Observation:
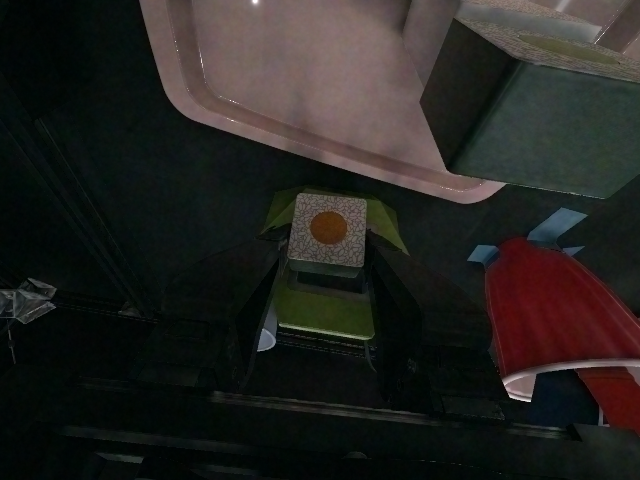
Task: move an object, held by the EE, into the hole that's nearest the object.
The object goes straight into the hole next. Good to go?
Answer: No. Swing the object's rear end 3° right, pivoting on its leading end. Roll it 2° clockwise, as seen from its rear end. Shift the object 7.3 mm right and 1.6 mm to the near side. Then push it straight in.
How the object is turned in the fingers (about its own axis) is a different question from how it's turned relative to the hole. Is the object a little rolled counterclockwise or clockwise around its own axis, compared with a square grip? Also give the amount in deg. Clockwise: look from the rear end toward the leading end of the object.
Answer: Clockwise, 1°
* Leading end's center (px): [326, 242]
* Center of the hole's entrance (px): [335, 254]
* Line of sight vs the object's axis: 22°
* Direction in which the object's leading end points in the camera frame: [-0.03, 0.38, 0.92]
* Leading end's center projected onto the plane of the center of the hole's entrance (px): [324, 248]
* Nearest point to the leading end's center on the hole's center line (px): [337, 249]
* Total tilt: 4°
